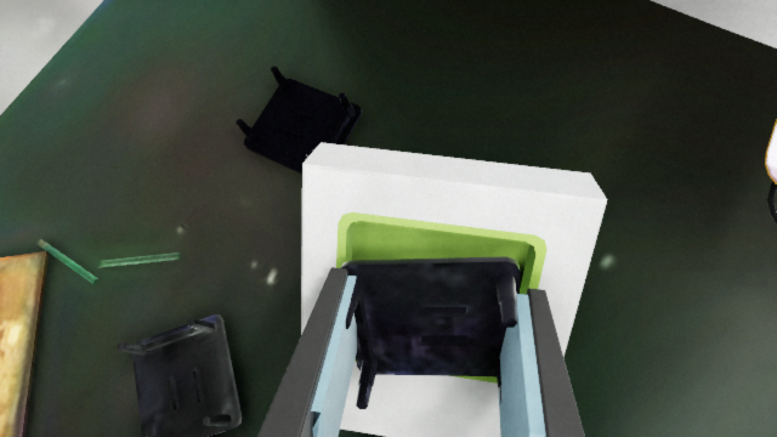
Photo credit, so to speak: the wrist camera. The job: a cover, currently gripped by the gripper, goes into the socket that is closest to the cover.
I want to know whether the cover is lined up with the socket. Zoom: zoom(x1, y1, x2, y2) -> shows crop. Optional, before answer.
zoom(220, 27, 630, 437)
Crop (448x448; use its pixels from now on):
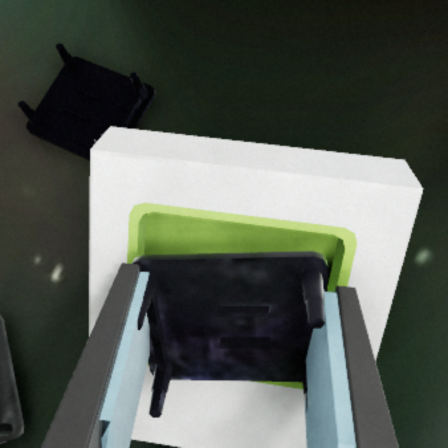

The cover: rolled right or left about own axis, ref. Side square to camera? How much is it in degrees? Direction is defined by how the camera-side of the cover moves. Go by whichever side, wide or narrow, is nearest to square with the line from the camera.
7° left

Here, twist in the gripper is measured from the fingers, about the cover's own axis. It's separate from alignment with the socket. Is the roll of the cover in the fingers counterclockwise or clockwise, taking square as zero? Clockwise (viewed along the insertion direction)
counterclockwise

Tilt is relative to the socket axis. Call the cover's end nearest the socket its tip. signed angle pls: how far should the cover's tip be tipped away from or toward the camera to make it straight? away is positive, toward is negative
+8°

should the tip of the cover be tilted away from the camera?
yes

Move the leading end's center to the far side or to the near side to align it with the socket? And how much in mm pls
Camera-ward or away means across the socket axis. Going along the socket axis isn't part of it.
0.8 mm to the near side

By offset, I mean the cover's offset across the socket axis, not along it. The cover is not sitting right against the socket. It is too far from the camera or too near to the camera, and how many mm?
Too far from the camera, by 0.8 mm.

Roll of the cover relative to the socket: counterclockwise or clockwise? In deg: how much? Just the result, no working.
10° counterclockwise

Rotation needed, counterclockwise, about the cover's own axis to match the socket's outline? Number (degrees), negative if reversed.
-10

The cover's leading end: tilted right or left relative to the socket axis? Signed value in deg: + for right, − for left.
-1

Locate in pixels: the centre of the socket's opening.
[231, 301]

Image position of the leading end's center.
[232, 316]

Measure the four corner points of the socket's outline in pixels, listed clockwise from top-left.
[138, 210], [348, 236], [315, 384], [131, 357]

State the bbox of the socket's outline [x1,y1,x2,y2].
[131, 210, 348, 384]

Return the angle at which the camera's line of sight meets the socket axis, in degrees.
34

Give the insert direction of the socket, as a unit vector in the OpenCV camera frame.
[0.13, -0.41, 0.90]

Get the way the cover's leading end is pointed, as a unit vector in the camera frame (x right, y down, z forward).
[0.11, -0.54, 0.84]

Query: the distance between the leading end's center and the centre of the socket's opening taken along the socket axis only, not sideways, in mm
5.2

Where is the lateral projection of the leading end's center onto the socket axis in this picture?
[230, 313]

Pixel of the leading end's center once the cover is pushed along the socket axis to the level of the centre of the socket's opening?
[233, 304]
